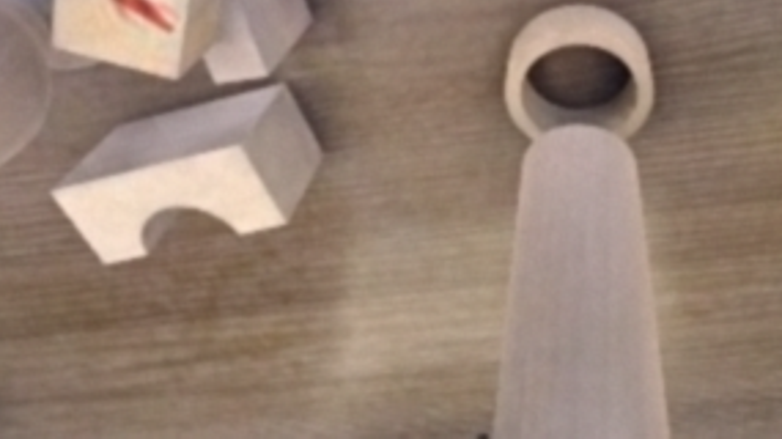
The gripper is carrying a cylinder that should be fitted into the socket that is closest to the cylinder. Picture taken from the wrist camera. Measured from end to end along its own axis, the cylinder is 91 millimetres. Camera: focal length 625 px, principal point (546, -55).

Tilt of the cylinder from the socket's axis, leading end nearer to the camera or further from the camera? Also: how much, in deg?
Nearer, 1°

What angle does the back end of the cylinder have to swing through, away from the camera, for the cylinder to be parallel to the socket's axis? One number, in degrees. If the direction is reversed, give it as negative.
-1

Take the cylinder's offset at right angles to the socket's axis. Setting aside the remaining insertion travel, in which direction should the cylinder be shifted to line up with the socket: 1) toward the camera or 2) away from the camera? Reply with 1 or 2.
1

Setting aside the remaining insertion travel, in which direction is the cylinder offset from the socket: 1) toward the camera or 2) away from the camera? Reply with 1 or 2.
2

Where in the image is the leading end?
(579, 170)

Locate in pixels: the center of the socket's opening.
(578, 94)

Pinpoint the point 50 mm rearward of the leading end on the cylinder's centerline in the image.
(579, 357)

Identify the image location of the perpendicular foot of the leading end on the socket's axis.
(579, 128)

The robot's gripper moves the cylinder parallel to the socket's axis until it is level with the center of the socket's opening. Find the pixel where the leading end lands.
(578, 133)

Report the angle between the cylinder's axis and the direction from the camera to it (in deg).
43°

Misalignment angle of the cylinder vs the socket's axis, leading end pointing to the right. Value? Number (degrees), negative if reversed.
1

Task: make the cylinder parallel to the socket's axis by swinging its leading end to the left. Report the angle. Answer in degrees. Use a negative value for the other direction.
1

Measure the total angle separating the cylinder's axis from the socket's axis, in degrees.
1°
